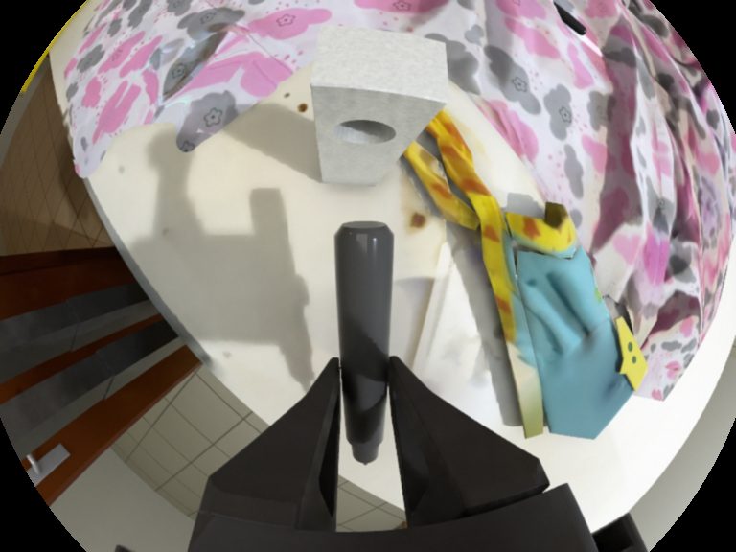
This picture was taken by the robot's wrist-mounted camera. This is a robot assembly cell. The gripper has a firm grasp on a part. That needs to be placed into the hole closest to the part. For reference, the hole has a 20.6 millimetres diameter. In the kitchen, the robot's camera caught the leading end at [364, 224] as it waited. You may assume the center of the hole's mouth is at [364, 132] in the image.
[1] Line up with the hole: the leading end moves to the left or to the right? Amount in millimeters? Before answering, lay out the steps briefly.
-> Leading end at [364, 224], hole at [364, 132]
Gap along the axis ≈ 30.7 mm
Pushed straight in, it lands at [368, 133]
Its miss has a component of 4.7 px to the right
Scale that way ≈ 3.05 px/mm
Offset = 4.7 / 3.05 = 1.5 mm
=> 1.5 mm left

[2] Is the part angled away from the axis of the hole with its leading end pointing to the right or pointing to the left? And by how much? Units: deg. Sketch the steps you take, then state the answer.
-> Leading end at [364, 224]
50 mm back along its center line: [364, 355]
If it were straight, that would be at [357, 371]
The difference has a component of 7.5 px to the right
At about 2.73 px/mm, that's 7.5 / 2.73 = 2.7 mm
Its back end leans asin(2.7 / 50) = 3° that way, so its leading end points to the left
=> 3 degrees left

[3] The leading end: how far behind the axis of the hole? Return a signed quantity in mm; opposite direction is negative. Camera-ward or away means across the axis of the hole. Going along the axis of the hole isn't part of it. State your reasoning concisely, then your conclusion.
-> Leading end at [364, 224], hole at [364, 132]
Gap along the axis ≈ 30.7 mm
Pushed straight in, it lands at [368, 133]
Its miss has a component of 0.4 px away from the viewer
Scale that way ≈ 1.15 px/mm
Offset = 0.4 / 1.15 = 0.3 mm
=> 0.3

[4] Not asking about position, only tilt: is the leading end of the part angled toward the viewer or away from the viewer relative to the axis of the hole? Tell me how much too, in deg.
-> 13 degrees toward

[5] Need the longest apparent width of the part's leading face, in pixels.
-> 52

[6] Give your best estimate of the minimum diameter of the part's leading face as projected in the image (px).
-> 8

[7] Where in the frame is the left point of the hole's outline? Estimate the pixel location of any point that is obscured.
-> [332, 131]

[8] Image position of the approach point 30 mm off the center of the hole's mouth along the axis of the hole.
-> [359, 221]

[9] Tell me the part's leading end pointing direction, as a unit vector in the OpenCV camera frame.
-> [0.00, -0.94, -0.35]

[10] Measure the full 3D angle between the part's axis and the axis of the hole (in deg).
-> 14
